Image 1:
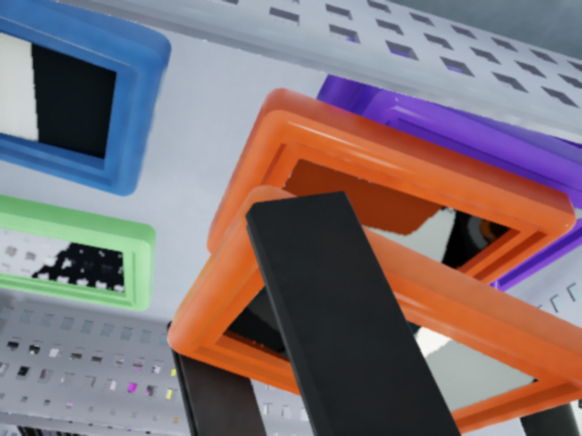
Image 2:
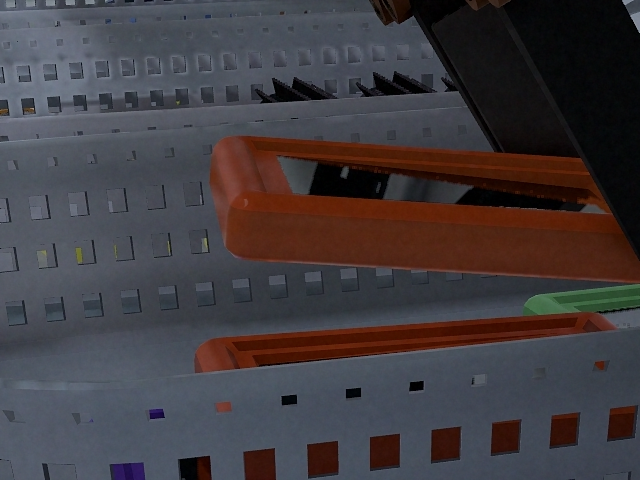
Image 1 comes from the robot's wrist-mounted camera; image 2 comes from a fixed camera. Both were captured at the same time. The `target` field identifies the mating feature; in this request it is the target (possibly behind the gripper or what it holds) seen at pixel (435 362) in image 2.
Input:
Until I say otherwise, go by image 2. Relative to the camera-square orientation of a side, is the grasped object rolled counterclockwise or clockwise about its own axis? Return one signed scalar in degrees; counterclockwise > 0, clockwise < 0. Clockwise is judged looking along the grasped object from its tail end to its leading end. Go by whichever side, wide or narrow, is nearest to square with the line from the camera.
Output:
+11
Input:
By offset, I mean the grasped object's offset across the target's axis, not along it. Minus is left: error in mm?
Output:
2.7 mm
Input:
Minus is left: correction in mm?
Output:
-2.7 mm
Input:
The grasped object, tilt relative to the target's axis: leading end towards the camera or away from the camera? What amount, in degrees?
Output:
1° towards
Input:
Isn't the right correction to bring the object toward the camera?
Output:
Yes
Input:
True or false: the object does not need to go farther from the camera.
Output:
True
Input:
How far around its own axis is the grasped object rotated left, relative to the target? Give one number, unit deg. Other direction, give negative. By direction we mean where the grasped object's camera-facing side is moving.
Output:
+4
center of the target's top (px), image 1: [376, 244]
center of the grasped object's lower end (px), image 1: [371, 324]
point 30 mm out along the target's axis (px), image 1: [382, 326]
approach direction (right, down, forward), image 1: [0.07, -0.78, 0.63]
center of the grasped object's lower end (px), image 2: [446, 235]
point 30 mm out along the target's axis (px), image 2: [434, 235]
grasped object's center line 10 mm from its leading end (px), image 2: [450, 192]
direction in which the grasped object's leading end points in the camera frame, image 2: [-0.09, 0.97, 0.22]
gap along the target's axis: 29.7 mm
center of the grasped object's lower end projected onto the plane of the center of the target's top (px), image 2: [447, 360]
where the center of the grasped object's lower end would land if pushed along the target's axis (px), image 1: [367, 243]
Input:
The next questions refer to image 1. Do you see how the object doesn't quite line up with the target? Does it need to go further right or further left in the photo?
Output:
It needs to go further right.
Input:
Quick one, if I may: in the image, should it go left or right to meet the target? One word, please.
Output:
right
